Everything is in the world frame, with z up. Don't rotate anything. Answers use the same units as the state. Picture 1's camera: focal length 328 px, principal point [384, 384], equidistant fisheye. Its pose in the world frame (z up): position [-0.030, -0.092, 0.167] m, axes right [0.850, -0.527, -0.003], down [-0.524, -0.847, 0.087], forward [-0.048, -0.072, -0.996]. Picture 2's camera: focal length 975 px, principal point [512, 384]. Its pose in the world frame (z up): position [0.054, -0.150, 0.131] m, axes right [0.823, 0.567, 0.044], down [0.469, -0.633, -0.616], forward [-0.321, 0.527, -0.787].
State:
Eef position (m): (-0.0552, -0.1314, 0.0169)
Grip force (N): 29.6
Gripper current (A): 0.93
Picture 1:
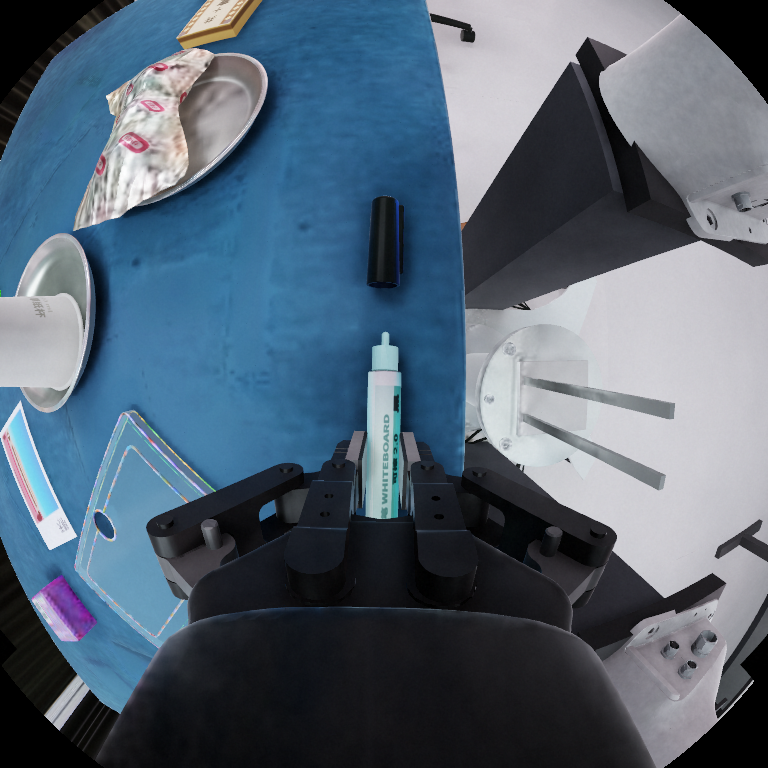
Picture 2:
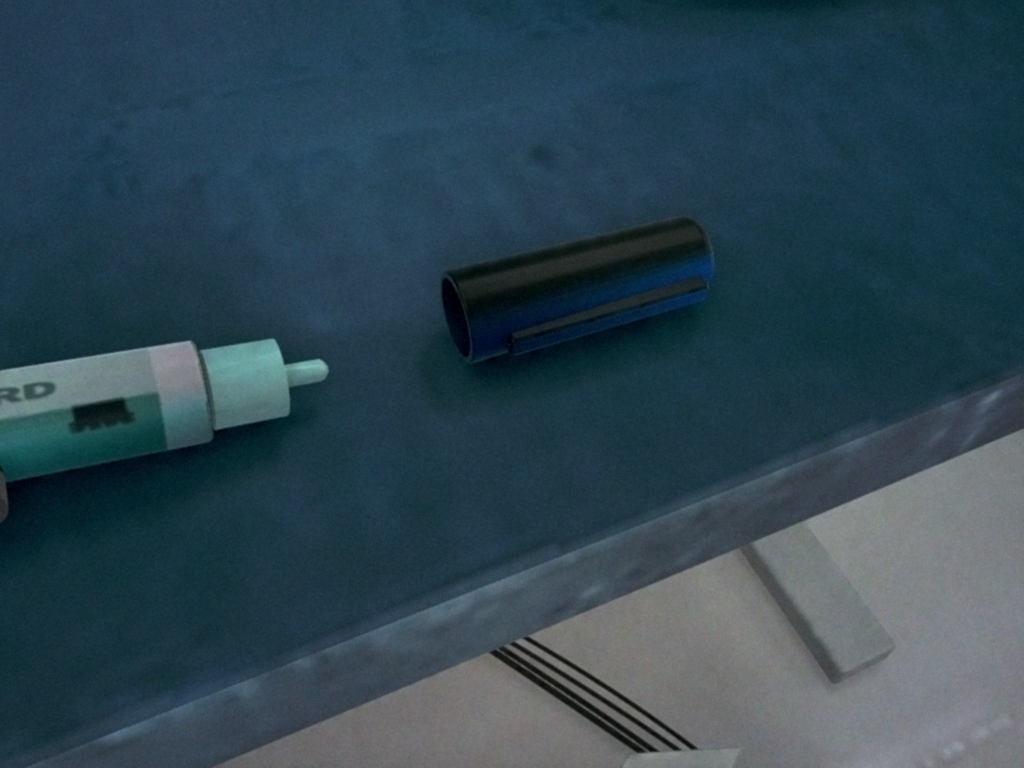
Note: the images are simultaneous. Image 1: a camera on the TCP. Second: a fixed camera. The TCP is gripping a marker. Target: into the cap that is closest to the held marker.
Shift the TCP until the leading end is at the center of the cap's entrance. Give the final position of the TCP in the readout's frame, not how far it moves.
(-0.0442, -0.1113, 0.0187)
